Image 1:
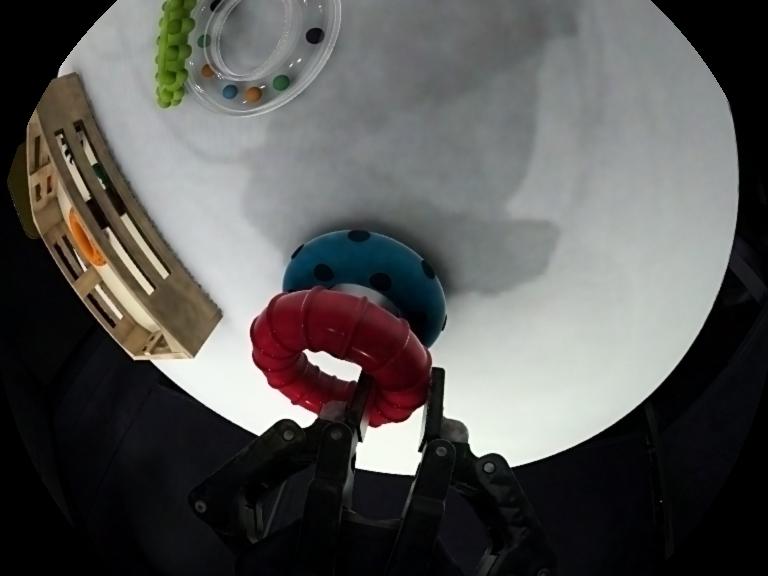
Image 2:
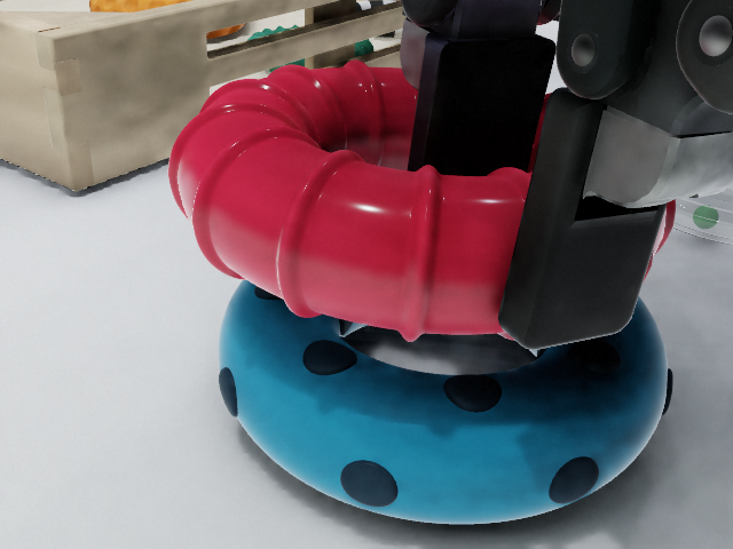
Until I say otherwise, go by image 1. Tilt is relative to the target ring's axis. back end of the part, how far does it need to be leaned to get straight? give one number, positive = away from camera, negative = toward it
+3°
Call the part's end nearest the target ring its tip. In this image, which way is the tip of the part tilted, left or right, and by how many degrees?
Right, 2 degrees
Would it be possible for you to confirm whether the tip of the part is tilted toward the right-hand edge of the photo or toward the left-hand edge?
It is tilted toward the right-hand edge.
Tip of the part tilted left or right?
Right
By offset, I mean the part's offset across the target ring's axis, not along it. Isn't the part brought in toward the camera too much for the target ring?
No
